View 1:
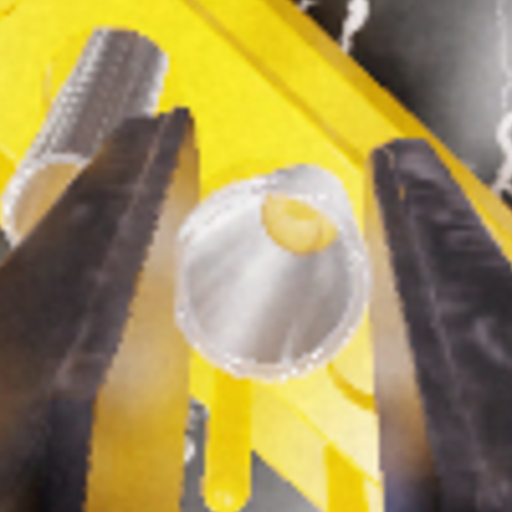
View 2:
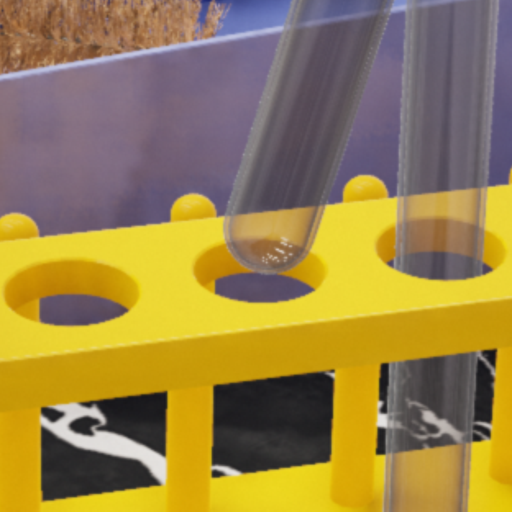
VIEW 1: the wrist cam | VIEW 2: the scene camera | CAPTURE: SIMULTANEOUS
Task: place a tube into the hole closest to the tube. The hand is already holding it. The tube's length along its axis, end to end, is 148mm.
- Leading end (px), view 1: (303, 210)
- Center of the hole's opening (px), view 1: (254, 225)
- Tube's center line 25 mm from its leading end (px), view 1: (300, 216)
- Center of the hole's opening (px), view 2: (259, 268)
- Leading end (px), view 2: (257, 264)
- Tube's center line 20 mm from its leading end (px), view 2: (289, 165)
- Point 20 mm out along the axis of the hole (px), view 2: (262, 162)
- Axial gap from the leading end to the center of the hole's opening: 5.9 mm
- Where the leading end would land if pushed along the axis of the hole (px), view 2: (256, 295)
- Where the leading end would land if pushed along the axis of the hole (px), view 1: (303, 200)
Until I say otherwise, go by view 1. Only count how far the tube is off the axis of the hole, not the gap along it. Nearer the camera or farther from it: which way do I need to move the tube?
Farther from it.
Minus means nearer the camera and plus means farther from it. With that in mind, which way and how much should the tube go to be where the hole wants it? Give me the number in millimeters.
+4.1 mm
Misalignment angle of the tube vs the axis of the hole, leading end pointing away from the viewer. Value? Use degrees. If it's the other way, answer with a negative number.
14.4
